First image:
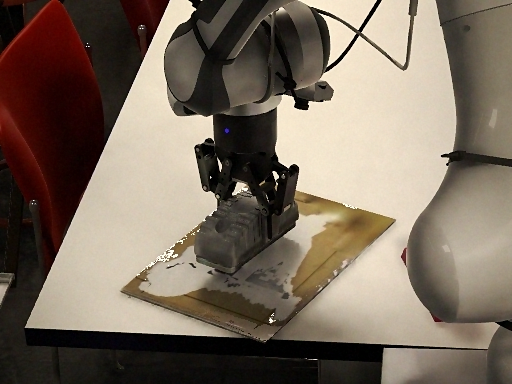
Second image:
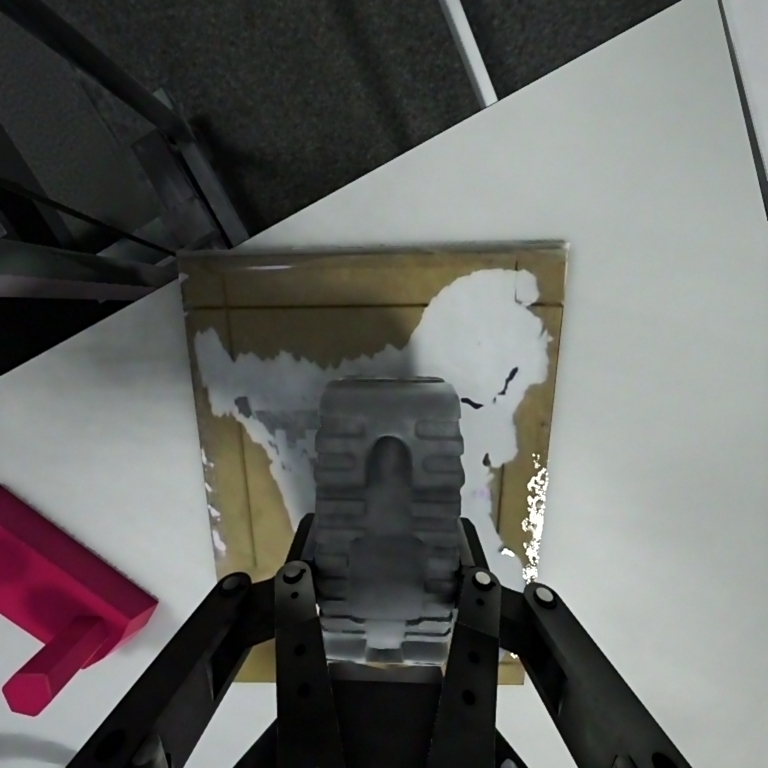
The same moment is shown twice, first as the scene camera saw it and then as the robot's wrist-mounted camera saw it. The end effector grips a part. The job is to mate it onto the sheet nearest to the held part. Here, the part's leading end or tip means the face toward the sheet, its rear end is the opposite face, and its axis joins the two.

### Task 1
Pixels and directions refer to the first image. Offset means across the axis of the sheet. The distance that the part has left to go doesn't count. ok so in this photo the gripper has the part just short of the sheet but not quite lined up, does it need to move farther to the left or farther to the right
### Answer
farther to the right
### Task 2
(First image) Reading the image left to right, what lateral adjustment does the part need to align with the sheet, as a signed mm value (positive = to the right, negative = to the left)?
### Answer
+16.1 mm
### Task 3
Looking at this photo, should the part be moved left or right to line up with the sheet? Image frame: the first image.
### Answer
It should be moved right.
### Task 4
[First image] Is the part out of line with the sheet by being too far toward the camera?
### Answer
Yes
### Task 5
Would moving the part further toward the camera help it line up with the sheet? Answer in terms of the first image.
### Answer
No
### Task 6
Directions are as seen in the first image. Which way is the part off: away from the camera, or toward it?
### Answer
toward
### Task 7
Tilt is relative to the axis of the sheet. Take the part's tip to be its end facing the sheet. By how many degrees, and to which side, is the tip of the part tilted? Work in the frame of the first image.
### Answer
2° to the left
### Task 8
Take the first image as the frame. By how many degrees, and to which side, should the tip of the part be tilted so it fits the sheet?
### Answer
2° to the right
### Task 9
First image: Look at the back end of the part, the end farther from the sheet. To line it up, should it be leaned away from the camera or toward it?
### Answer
Toward it
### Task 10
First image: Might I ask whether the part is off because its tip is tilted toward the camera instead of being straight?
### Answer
Yes
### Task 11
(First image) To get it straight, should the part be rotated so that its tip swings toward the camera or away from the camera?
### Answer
Away from the camera
